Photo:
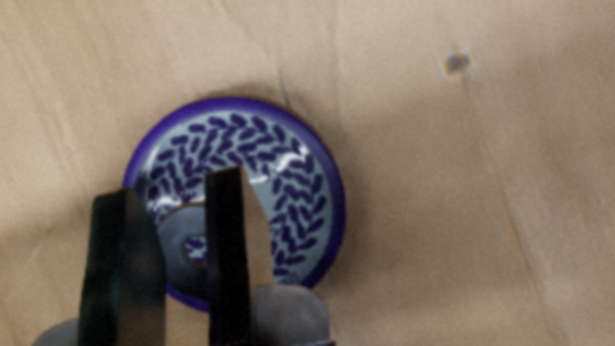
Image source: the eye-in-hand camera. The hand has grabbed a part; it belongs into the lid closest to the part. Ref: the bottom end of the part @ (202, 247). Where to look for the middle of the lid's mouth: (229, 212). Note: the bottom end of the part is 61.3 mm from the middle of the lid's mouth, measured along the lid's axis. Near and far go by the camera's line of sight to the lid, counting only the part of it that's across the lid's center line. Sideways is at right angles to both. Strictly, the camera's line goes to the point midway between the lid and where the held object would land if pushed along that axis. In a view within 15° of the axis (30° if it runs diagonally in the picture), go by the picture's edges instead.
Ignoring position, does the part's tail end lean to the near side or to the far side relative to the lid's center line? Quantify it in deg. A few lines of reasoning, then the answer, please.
If it were straight, the part would be seen about 20° from end-on
It's seen about 24° from end-on
Its tail end leans 24 - 20 = 4° to the far side, so its leading end points to the near side
Answer: 4 degrees to the far side
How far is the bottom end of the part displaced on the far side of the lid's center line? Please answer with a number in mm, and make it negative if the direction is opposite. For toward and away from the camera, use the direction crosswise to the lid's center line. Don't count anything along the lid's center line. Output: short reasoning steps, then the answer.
Leading end at (202, 247), lid at (229, 212)
Gap along the axis ≈ 61.3 mm
Pushed straight in, it lands at (238, 182)
Its miss has a component of 30.5 px to the near side
Scale that way ≈ 3.37 px/mm
Offset = 30.5 / 3.37 = 9.1 mm
Answer: -9.1
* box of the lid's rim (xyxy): [133, 111, 332, 306]
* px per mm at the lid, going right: 3.5
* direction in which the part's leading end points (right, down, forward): [0.20, -0.33, 0.92]
